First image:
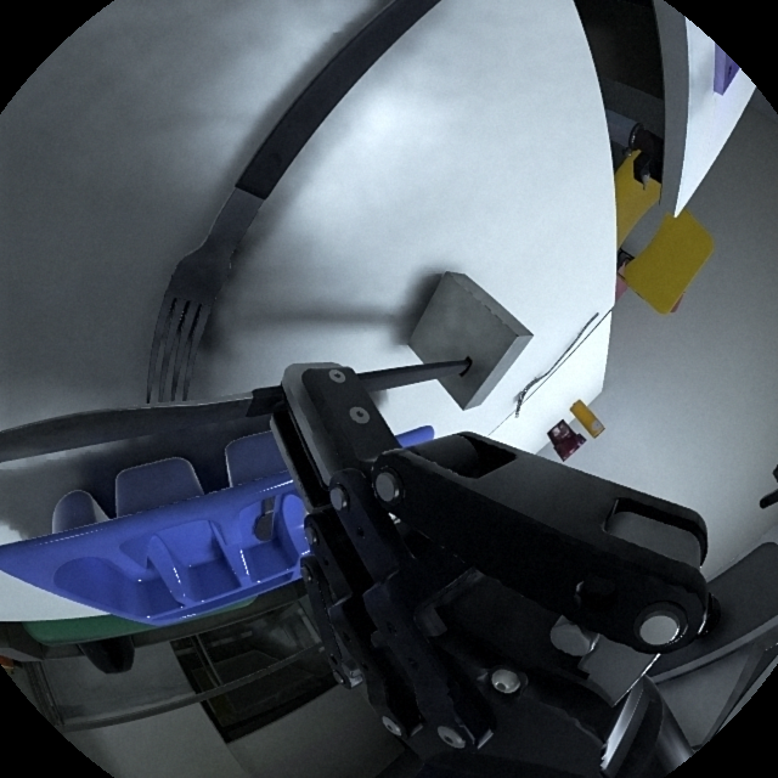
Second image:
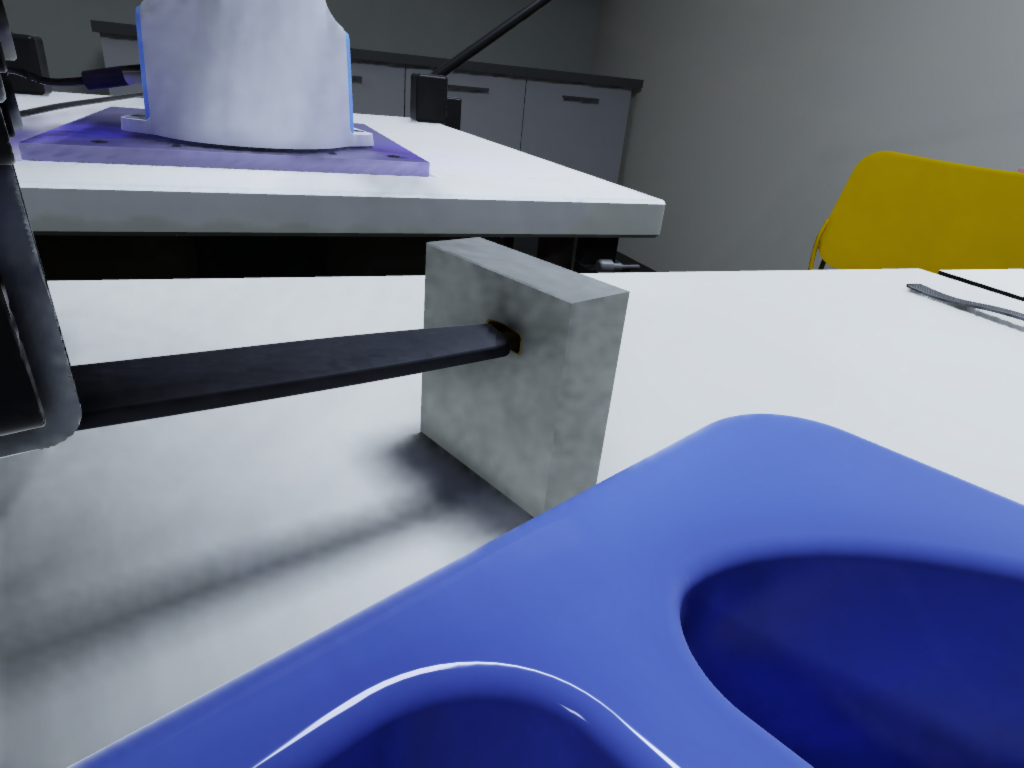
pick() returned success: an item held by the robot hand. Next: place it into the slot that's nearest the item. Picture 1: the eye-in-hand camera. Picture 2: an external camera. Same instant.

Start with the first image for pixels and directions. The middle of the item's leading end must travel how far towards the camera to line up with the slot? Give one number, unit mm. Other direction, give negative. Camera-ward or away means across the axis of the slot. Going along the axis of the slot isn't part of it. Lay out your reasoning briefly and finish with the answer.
The first image: leading end at x=463, y=367, slot at x=465, y=367
The second image: leading end at x=501, y=338, slot at x=503, y=335
Let g be the gap along the axis, d the offset away from the first image's camera, and s the offset downward in the first image
s ≈ -0.1 mm
In the first image it looks 1.0 mm out along the axis: 0.61 g + 0.79 d = 1.0
In the second image it looks 0.6 mm out along the axis: 0.78 g - 0.26 d - 0.57 s = 0.6
Solving: g = 0.9 mm, d = 0.6 mm
=> 0.6

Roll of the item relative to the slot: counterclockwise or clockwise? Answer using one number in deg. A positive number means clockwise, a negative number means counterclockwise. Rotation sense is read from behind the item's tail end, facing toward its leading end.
14

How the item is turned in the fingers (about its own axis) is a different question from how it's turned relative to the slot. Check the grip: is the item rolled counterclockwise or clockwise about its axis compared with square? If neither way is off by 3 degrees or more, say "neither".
clockwise

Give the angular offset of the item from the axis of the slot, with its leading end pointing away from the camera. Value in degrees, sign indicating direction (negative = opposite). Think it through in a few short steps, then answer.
If it were straight, the item would be seen about 38° from end-on
It's seen about 33° from end-on
Its tail end leans 38 - 33 = 5° closer to the camera, so its leading end points farther from the camera
=> 5
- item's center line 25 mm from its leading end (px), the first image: x=434, y=372
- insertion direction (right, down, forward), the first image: [0.77, -0.16, 0.62]
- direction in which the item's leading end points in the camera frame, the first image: [0.71, -0.14, 0.69]
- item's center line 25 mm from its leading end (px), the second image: x=403, y=351
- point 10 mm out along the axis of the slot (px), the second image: x=468, y=343
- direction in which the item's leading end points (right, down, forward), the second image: [0.79, -0.15, 0.59]
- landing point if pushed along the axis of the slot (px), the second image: x=504, y=337
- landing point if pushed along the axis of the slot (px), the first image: x=464, y=367

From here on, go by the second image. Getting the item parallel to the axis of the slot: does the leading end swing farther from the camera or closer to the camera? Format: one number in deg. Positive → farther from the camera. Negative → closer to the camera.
2
